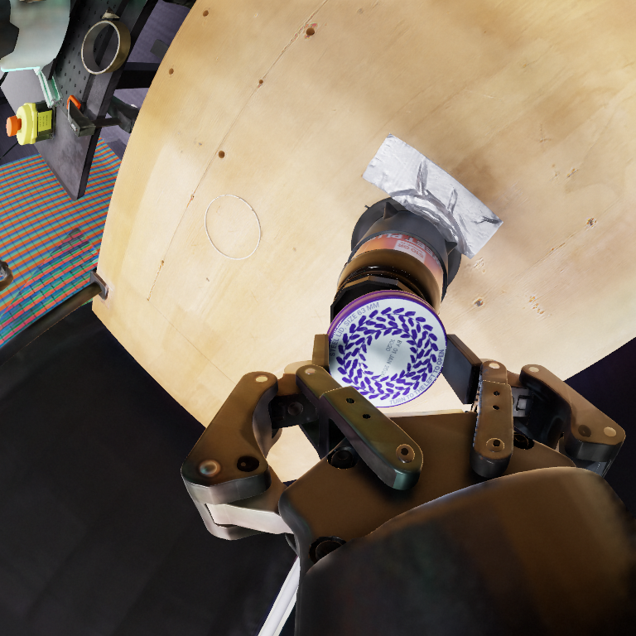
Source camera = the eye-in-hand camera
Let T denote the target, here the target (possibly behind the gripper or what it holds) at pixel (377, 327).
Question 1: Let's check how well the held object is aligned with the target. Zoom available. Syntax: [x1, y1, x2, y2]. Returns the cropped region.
[280, 200, 540, 460]
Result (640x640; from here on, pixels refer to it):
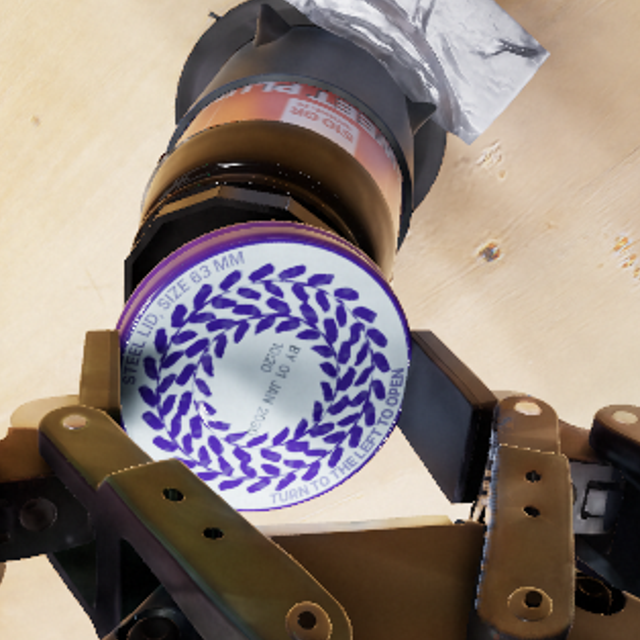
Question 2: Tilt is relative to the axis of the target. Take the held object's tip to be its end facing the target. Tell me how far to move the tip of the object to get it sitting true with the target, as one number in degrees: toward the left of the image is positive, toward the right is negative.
-17°
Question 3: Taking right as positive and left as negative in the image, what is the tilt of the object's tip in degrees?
-17°
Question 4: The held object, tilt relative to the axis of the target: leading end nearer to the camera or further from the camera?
further
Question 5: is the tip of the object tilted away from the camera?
yes
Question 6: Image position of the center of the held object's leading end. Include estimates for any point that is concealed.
x=261, y=369
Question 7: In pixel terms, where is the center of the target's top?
x=239, y=312
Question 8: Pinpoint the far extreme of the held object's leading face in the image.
x=224, y=495
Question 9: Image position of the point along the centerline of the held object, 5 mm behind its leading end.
x=265, y=380
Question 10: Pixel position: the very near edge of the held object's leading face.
x=299, y=222
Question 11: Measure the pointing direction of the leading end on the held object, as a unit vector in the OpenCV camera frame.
[0.02, -0.35, 0.94]
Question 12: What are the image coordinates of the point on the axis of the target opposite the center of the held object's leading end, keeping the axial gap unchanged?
x=222, y=353
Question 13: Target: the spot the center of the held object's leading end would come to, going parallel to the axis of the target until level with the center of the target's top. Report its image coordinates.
x=275, y=327
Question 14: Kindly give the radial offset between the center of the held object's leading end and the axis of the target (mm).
9.2 mm
